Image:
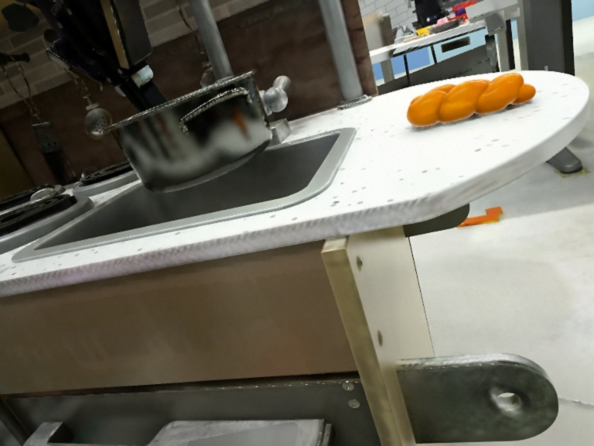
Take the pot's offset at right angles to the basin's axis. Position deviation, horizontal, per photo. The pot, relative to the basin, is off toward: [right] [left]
Right
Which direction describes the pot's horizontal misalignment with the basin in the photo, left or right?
Right
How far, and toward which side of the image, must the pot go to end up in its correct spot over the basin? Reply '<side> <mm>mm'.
left 18mm
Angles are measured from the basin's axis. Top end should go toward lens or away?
away
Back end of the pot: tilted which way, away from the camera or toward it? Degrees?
Toward the camera, 2°
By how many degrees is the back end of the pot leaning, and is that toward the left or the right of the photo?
3°, toward the left.
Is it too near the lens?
No
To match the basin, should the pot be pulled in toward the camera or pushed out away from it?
Pulled in
